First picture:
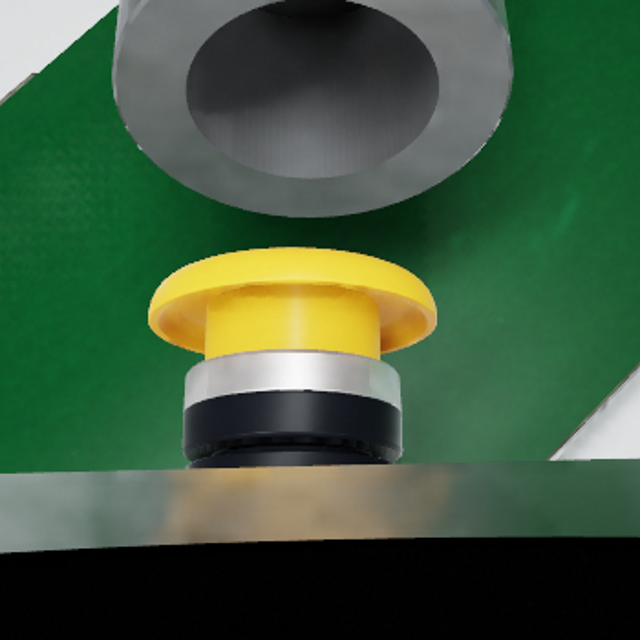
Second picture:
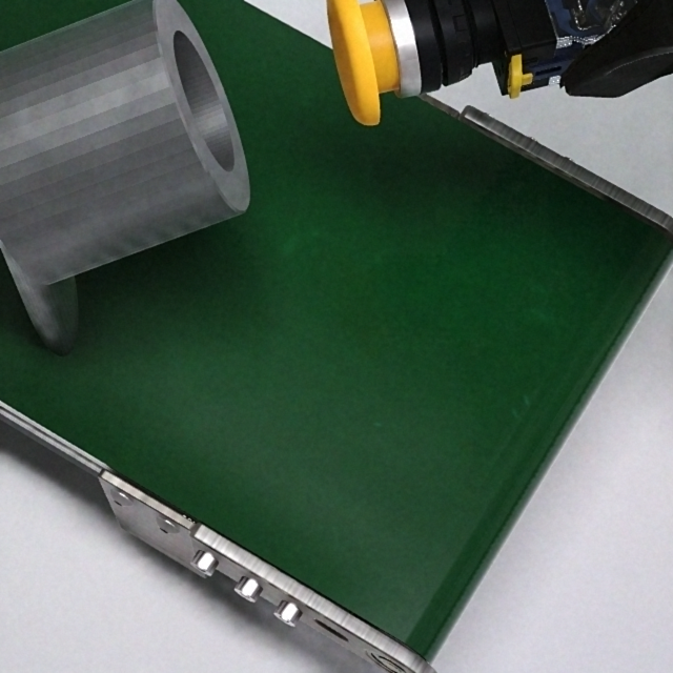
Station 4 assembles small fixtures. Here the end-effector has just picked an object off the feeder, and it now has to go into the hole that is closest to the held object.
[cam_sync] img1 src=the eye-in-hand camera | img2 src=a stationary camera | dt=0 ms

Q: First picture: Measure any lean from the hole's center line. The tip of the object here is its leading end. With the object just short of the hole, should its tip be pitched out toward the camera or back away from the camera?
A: Back away from the camera
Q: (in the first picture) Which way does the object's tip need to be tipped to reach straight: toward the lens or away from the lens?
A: Away from the lens, by 16°.
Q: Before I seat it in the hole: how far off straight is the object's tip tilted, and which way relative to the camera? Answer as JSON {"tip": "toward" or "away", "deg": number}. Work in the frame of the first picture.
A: {"tip": "toward", "deg": 16}
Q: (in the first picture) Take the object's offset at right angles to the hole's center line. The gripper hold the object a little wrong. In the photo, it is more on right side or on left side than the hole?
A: Left side
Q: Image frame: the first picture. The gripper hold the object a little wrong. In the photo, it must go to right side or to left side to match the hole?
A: Right side
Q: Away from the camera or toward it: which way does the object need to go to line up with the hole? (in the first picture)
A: away
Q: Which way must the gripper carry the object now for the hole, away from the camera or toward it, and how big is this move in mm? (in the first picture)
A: Away from the camera, 3 mm.
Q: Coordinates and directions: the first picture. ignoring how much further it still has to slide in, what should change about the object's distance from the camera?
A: make it farther
